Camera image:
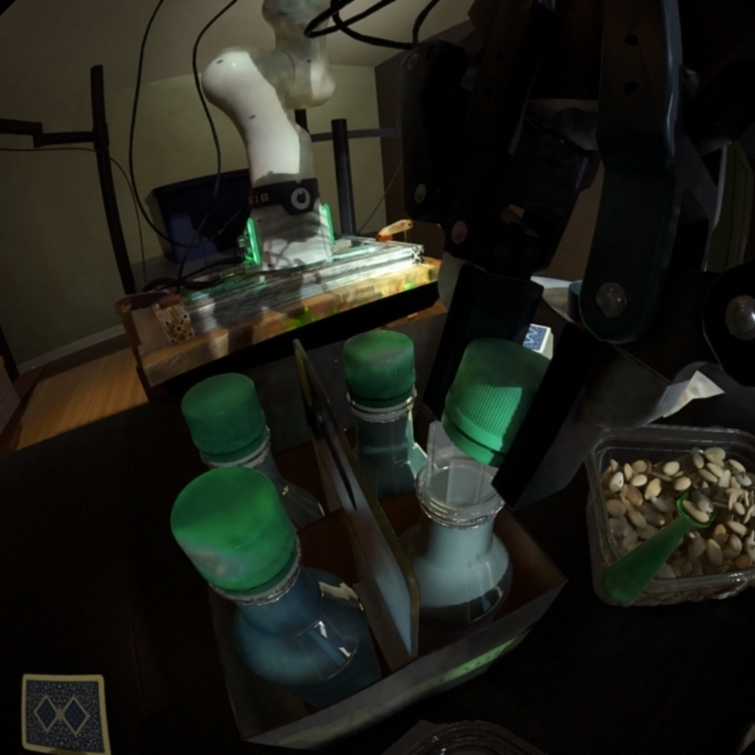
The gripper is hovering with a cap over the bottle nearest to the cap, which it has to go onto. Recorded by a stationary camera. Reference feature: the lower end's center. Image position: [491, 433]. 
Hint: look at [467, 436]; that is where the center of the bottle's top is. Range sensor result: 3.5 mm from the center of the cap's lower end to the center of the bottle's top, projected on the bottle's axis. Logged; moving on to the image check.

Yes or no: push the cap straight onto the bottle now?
No. Swing the cap's rear end 15° left and 7° closer to the camera, pivoting on its lower end. Move the cap 5.6 mm left and 2.1 mm farther from the camera. Then slide it straight on.
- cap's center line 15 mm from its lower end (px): [516, 378]
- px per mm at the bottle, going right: 4.1
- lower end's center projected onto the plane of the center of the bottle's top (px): [489, 444]
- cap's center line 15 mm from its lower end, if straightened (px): [499, 378]
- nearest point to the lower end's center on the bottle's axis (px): [469, 425]
